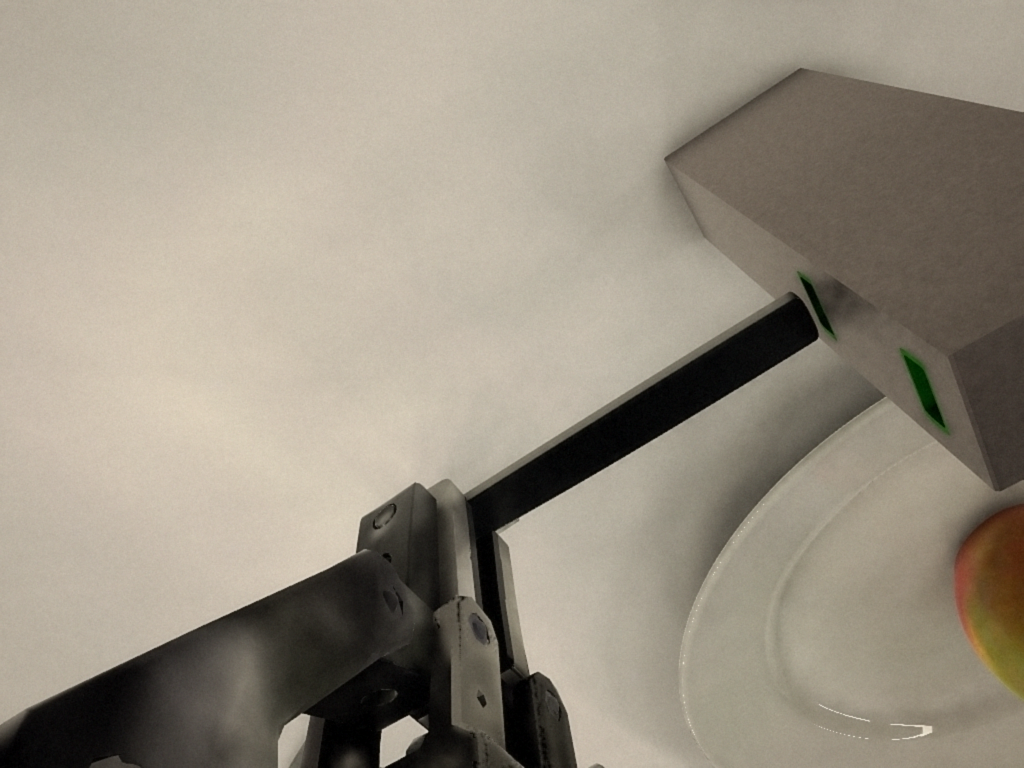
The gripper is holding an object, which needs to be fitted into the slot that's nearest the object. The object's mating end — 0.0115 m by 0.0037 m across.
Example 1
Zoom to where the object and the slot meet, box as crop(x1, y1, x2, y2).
crop(580, 180, 900, 500)
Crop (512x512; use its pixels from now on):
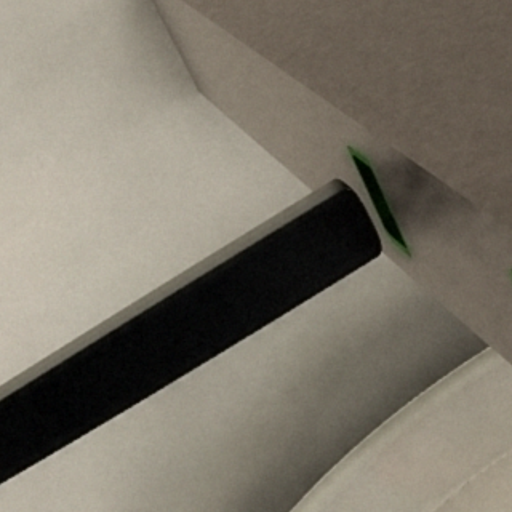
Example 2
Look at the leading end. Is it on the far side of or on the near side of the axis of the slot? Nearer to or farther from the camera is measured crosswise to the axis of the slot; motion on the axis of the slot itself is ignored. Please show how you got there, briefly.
Leading end at (364, 213), slot at (379, 201)
Gap along the axis ≈ 2.4 mm
Pushed straight in, it lands at (383, 202)
Its miss has a component of 3.1 px to the near side
Scale that way ≈ 1.99 px/mm
Offset = 3.1 / 1.99 = 1.6 mm
Answer: near side
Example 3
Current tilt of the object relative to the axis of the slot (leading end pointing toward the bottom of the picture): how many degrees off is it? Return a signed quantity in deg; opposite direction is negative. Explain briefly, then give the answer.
Leading end at (364, 213)
30 mm back along its center line: (143, 344)
If it were straight, that would be at (142, 343)
The difference has a component of 1.2 px toward the bottom of the picture
At about 8.17 px/mm, that's 1.2 / 8.17 = 0.1 mm
Its tail end leans asin(0.1 / 30) = 0° that way
Answer: 0
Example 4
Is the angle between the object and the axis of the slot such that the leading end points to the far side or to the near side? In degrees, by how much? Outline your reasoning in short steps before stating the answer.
If it were straight, the object would be seen about 78° from end-on
It's seen about 80° from end-on
Its tail end leans 80 - 78 = 2° to the far side, so its leading end points to the near side
Answer: 2° to the near side
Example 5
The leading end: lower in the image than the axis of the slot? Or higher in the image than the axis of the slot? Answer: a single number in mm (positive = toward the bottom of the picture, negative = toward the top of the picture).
0.3
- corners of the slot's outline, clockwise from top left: (350, 152), (370, 167), (407, 249), (386, 232)
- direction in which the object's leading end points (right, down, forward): [0.83, -0.52, -0.21]
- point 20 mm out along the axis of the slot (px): (229, 289)
